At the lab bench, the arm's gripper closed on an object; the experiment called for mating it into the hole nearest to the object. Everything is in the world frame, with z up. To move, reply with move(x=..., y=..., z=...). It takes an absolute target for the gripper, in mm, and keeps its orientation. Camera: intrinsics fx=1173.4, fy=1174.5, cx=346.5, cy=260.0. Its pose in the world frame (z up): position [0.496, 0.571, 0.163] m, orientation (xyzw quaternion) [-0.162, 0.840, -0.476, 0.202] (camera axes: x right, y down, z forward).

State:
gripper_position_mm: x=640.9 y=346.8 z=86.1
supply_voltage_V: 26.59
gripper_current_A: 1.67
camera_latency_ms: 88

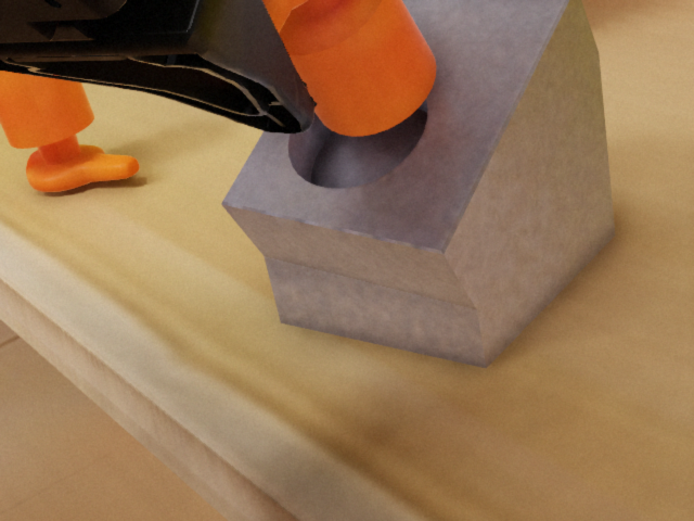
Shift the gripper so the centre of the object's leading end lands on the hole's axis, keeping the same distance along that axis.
move(x=641.3, y=358.8, z=79.6)
